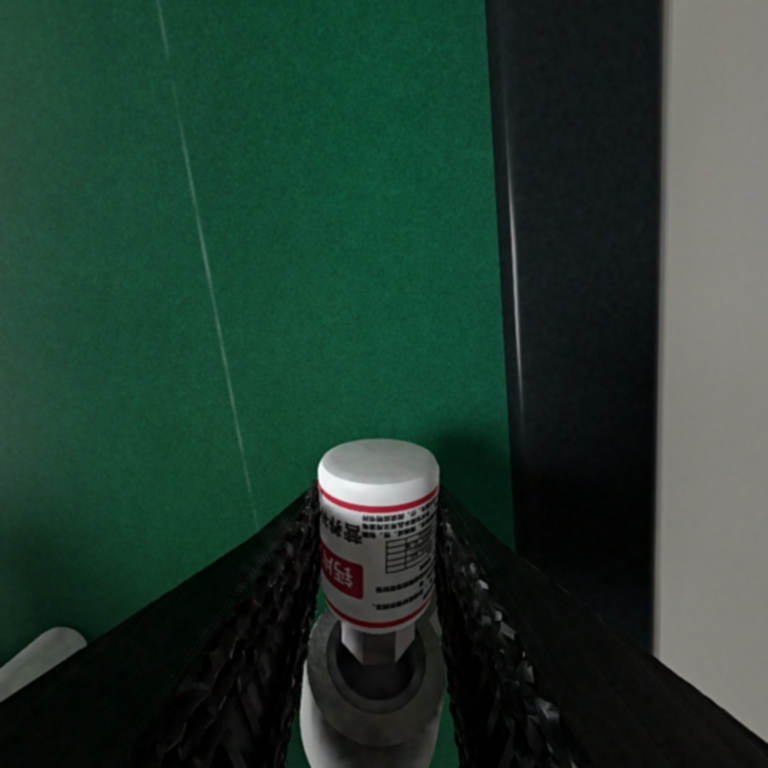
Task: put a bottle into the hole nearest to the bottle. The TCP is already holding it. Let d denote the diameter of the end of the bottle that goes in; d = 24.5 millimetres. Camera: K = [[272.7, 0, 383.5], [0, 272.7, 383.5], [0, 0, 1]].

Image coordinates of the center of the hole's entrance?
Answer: [376, 648]
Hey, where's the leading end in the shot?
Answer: [378, 625]
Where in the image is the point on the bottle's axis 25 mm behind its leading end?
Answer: [378, 556]
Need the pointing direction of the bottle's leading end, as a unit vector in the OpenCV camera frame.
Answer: [-0.01, 0.99, 0.13]
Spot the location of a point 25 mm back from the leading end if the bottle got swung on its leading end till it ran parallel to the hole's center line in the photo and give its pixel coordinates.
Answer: [386, 557]
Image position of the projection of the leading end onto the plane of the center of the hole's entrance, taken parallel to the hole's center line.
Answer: [376, 633]
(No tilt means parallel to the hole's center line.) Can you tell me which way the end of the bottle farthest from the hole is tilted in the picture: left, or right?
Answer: Left
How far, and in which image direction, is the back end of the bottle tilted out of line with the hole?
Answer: 6° to the left
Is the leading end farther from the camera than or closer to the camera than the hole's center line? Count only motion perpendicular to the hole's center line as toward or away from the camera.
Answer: Farther
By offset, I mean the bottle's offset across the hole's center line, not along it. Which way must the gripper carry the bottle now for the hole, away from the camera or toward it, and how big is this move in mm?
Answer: Toward the camera, 4 mm.
